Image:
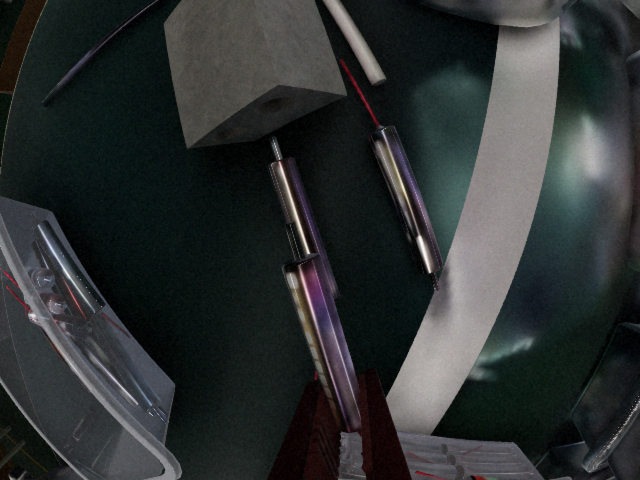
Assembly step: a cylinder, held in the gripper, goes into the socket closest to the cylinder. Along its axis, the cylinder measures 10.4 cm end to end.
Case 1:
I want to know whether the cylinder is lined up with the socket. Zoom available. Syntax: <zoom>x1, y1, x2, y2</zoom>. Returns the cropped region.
<zoom>80, 20, 450, 390</zoom>
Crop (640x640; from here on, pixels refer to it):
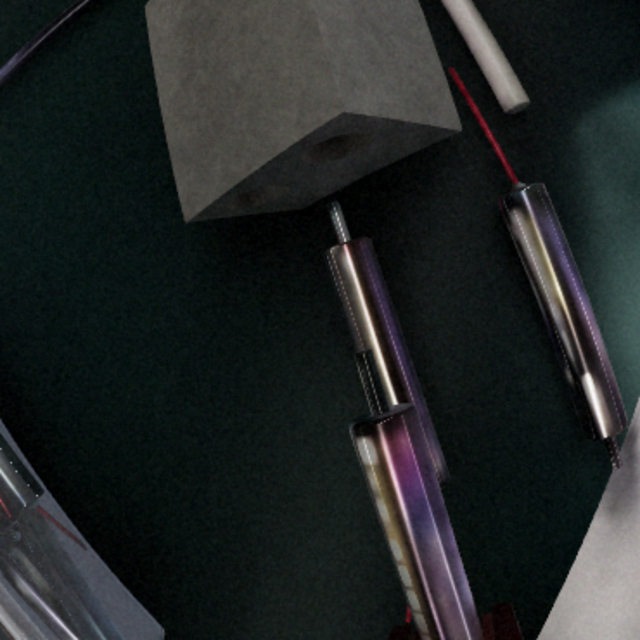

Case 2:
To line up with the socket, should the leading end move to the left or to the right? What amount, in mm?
5.1 mm right

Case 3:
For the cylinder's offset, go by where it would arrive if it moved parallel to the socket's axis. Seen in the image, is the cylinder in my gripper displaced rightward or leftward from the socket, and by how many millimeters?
Leftward, 5.1 mm

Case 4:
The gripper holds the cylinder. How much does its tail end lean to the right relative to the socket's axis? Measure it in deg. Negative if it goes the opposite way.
0

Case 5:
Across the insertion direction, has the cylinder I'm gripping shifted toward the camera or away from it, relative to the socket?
It has shifted toward the camera.

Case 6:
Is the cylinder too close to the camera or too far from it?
Too close

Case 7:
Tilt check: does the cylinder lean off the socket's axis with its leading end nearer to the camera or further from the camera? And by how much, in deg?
4° further

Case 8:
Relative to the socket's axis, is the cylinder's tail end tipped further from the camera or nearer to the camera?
Nearer
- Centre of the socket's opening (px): [337, 148]
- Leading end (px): [362, 350]
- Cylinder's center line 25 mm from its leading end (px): [408, 496]

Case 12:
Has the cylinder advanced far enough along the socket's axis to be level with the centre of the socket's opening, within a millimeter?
No
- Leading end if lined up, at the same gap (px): [392, 340]
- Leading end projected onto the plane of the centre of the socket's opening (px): [305, 150]
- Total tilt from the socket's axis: 4°
